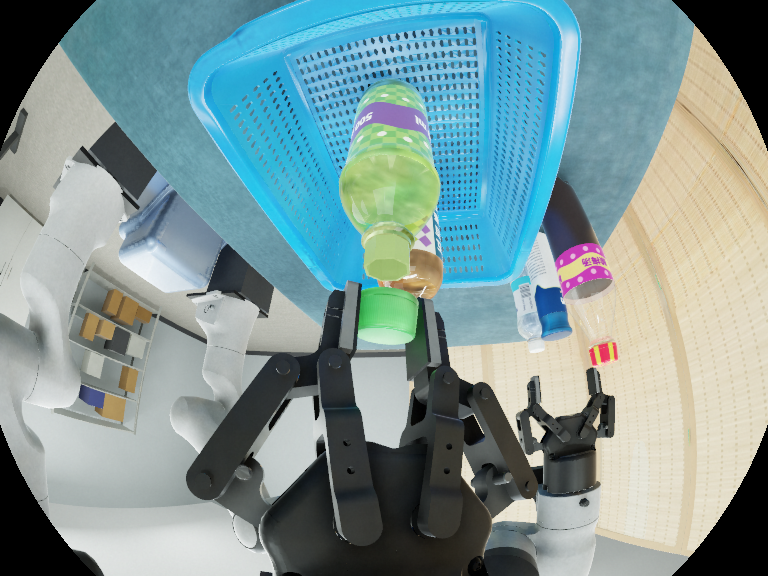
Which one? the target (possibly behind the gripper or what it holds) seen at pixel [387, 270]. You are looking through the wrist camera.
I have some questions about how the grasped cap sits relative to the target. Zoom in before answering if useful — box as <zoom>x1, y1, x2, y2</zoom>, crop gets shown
<zoom>310, 220, 470, 380</zoom>
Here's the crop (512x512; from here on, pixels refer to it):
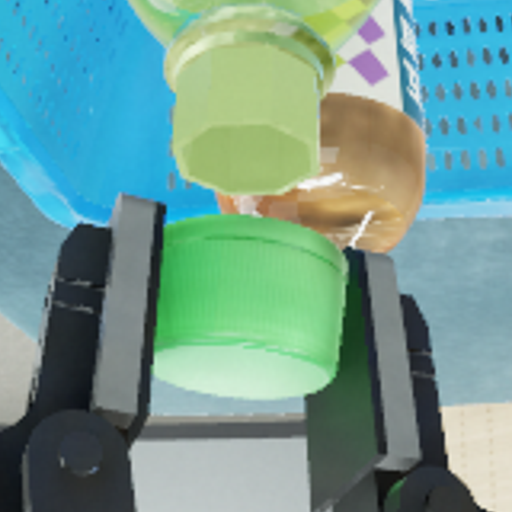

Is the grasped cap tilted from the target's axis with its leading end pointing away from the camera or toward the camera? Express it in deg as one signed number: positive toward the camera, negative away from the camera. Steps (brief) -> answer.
If it were straight, the grasped cap would be seen about 65° from end-on
It's seen about 66° from end-on
Its back end leans 66 - 65 = 1° away from the camera, so its leading end points toward the camera
Answer: 1

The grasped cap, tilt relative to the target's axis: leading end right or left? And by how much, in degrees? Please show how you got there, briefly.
Leading end at [246, 258]
10 mm back along its center line: [240, 319]
If it were straight, that would be at [244, 319]
The difference has a component of 4.1 px left
At about 6.74 px/mm, that's 4.1 / 6.74 = 0.6 mm
Its back end leans asin(0.6 / 10) = 3° that way, so its leading end points right
Answer: right, 3°

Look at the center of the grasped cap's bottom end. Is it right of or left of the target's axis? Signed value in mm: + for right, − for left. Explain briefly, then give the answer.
Leading end at [246, 258], target at [247, 160]
Gap along the axis ≈ 18.6 mm
Pushed straight on, it lands at [250, 155]
Its miss has a component of 3.0 px right
Scale that way ≈ 6.12 px/mm
Offset = 3.0 / 6.12 = 0.5 mm
Answer: 0.5

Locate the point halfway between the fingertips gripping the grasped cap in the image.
[238, 291]

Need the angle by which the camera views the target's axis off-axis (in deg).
59°

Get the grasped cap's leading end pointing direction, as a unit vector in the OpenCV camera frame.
[0.10, -0.89, 0.45]

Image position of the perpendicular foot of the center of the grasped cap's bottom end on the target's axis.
[243, 263]

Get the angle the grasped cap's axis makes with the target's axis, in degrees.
4°
